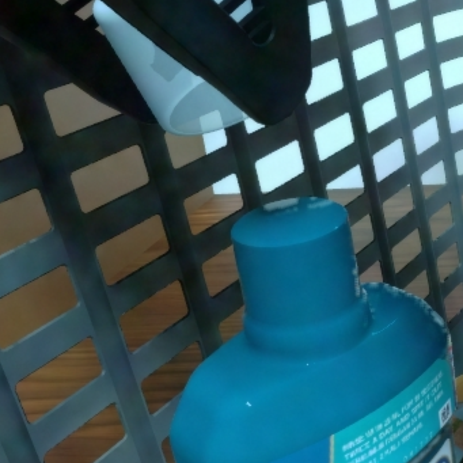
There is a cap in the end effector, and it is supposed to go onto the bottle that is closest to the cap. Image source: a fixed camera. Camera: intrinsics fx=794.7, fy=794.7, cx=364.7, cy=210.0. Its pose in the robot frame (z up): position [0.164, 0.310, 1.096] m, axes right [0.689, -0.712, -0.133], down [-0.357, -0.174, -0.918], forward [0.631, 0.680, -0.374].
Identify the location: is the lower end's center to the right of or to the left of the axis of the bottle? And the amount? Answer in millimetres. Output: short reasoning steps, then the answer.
Lower end at (236, 90), bottle at (288, 217)
Gap along the axis ≈ 29.7 mm
Pushed straight on, it lands at (262, 224)
Its miss has a component of 26.6 px left
Scale that way ≈ 4.65 px/mm
Offset = 26.6 / 4.65 = 5.7 mm
=> left, 5.7 mm
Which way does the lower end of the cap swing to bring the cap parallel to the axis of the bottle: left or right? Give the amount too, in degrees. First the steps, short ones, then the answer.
Lower end at (236, 90)
10 mm back along its center line: (213, 46)
If it were straight, that would be at (226, 40)
The difference has a component of 13.6 px left
At about 5.16 px/mm, that's 13.6 / 5.16 = 2.6 mm
Its back end leans asin(2.6 / 10) = 15° that way, so its lower end points right
=> left, 15°
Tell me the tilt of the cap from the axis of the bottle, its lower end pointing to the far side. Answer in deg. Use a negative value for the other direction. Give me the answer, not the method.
9
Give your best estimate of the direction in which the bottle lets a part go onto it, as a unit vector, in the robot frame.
[0.00, 0.00, -1.00]
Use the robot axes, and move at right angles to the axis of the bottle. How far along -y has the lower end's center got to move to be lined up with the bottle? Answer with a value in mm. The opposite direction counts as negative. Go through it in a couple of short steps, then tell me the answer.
Move right ≈ 5.7 mm, along [0.81, -0.59, 0.00]
Move to the far side ≈ 1.2 mm, along [0.59, 0.81, 0.00]
y: 5.7 × -0.59 + 1.2 × 0.81 = -2.4 mm
=> 2.4
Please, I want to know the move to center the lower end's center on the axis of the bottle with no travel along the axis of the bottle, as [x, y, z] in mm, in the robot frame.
[5.3, -2.4, 0.0]
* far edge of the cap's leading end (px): (229, 63)
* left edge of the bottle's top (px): (229, 228)
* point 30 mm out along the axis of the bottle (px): (263, 82)
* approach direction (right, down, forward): [0.13, 0.92, 0.37]
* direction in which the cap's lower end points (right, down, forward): [0.36, 0.77, 0.53]
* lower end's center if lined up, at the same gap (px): (263, 84)
